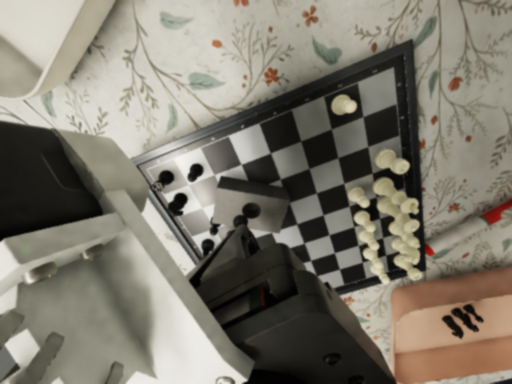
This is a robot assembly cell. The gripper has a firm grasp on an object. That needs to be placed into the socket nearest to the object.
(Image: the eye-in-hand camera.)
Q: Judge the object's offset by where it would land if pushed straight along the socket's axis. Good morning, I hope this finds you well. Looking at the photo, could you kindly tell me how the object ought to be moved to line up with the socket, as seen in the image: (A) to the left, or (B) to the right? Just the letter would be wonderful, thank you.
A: B
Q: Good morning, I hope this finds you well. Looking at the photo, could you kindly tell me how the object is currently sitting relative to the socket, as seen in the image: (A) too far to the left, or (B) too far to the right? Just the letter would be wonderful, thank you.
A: A
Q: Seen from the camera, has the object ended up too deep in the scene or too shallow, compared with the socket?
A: Too deep
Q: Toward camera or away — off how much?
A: 2 mm away from the camera.
